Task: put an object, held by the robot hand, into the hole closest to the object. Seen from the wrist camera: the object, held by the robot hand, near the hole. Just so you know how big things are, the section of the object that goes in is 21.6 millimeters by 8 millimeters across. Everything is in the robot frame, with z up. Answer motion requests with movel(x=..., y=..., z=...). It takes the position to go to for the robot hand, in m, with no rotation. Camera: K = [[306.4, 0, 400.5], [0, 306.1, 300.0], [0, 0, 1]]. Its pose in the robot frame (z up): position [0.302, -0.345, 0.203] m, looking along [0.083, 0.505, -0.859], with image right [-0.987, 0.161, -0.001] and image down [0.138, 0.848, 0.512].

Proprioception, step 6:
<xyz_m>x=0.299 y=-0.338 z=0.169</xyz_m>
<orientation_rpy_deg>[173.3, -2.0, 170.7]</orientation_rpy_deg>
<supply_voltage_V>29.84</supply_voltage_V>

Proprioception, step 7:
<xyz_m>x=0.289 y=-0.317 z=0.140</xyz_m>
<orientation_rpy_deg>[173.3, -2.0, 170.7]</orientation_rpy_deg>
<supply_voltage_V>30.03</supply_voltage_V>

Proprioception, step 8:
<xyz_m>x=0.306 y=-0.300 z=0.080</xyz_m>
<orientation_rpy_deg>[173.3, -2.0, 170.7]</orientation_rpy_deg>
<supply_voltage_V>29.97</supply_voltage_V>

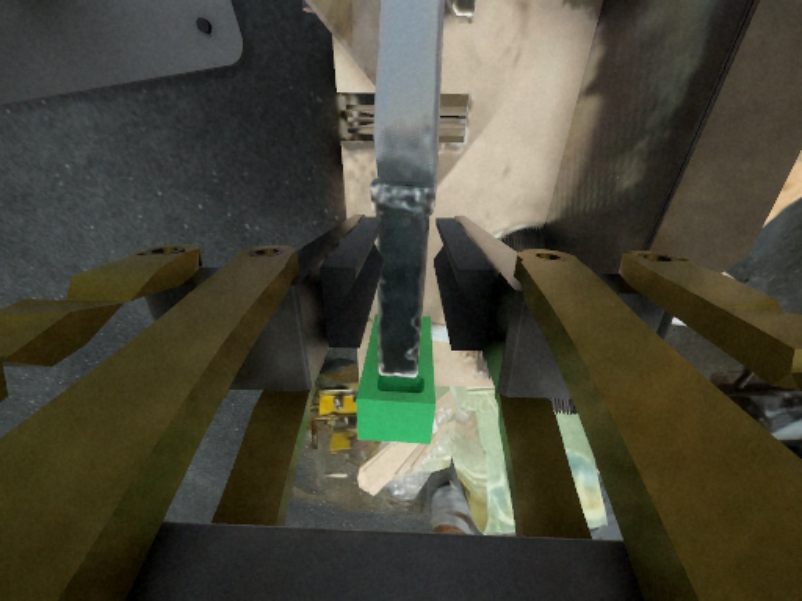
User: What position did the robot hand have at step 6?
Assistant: x=0.299 y=-0.338 z=0.169
